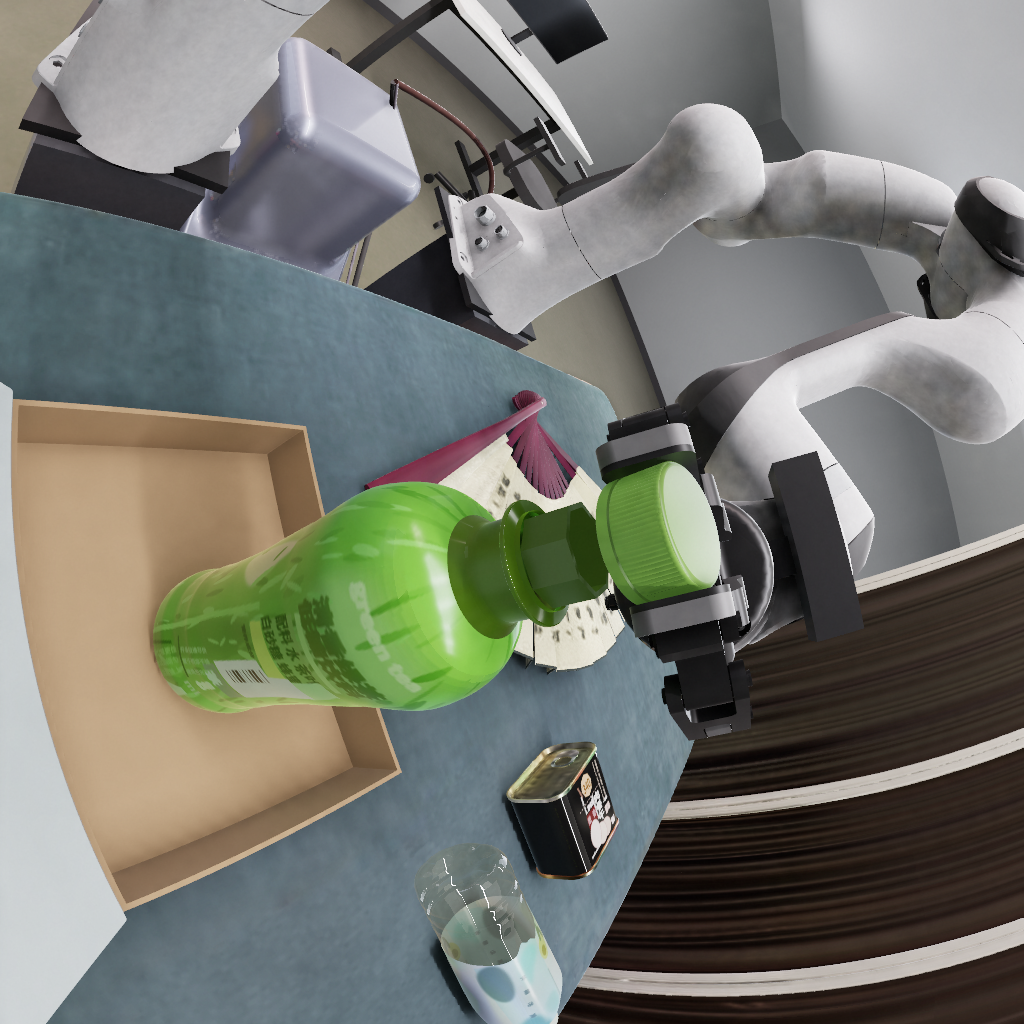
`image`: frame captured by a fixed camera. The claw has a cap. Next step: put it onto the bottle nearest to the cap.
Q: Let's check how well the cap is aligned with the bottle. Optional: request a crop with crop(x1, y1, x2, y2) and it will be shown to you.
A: crop(520, 430, 730, 640)
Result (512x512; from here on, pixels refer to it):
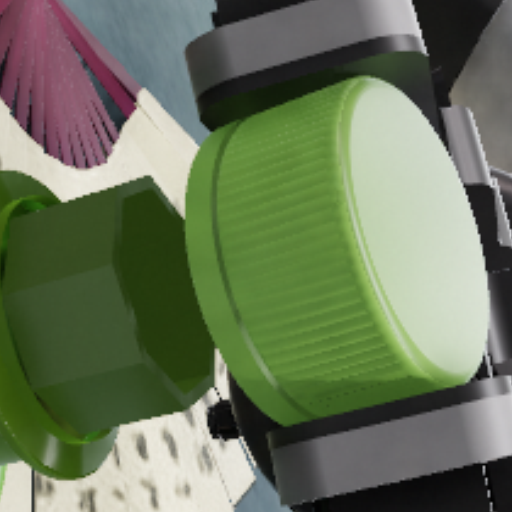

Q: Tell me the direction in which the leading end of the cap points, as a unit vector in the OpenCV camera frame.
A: [-0.70, 0.30, 0.64]

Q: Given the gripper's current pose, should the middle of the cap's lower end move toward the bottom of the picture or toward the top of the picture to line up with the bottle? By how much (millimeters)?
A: Up, 1.7 mm

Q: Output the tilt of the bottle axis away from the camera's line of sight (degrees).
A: 69 degrees

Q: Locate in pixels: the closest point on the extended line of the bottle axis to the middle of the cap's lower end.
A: (280, 257)

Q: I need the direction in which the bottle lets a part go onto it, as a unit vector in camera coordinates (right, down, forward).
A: [-0.83, 0.28, 0.48]

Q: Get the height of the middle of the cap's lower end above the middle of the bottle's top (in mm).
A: 12.2 mm

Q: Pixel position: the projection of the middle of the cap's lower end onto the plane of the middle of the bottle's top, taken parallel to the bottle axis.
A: (163, 307)

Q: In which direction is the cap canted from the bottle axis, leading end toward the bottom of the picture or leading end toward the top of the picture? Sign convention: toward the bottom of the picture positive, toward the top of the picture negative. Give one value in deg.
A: +2

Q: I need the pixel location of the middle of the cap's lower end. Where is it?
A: (277, 275)

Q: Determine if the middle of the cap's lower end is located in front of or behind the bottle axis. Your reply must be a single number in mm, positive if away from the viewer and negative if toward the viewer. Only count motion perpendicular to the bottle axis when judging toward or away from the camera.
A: -2.7

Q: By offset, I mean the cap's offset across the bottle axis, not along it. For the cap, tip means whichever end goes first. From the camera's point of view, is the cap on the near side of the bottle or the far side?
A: The near side.

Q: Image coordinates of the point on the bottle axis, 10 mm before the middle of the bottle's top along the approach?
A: (260, 262)

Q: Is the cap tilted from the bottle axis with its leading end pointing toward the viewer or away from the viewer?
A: Away

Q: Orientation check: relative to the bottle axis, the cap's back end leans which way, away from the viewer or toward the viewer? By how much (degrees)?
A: Toward, 12 degrees

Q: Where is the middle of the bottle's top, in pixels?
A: (168, 288)

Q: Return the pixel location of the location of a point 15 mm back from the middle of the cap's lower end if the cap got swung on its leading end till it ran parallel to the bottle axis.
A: (427, 233)
